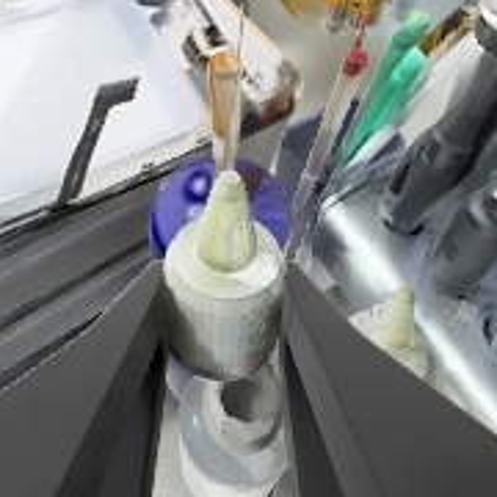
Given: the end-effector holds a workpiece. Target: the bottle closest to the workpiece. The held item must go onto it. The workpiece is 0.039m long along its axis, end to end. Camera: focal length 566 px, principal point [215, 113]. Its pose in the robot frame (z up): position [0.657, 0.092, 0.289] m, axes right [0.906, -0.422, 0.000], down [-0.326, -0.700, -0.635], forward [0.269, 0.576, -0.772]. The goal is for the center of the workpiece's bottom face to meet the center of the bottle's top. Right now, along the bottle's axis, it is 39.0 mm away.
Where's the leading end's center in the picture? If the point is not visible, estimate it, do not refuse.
[221, 329]
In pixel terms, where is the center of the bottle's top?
[246, 390]
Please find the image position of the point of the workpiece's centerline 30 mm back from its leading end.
[224, 217]
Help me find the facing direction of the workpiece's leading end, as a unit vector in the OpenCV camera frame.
[-0.01, 0.85, 0.53]
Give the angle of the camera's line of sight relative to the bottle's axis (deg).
14°
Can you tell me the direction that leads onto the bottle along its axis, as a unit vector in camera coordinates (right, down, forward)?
[0.00, 0.64, 0.77]
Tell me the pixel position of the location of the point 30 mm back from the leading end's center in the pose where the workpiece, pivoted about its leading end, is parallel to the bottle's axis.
[222, 265]
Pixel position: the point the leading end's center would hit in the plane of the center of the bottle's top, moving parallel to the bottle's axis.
[219, 381]
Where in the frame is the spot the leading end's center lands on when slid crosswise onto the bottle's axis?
[254, 339]
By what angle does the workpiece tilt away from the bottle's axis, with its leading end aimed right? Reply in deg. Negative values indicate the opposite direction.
-1
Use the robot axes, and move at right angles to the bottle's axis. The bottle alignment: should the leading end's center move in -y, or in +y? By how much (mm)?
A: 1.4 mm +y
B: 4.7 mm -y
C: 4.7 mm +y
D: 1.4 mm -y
B
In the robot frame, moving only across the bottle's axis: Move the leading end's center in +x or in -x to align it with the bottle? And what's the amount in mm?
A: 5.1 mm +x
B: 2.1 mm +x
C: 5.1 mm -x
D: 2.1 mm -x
A
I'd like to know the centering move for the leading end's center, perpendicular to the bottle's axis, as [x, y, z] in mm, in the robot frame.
[5.1, -4.7, 0.0]
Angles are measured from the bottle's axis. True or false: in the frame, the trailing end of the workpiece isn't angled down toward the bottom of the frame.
True
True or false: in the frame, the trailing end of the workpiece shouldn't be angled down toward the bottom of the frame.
False
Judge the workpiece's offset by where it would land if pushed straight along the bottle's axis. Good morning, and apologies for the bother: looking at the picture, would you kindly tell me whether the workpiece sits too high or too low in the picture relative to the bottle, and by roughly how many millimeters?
Too high, by 2.1 mm
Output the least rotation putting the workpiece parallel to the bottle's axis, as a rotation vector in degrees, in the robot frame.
[16, -8, 0]
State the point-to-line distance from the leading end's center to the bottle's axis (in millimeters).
6.9 mm
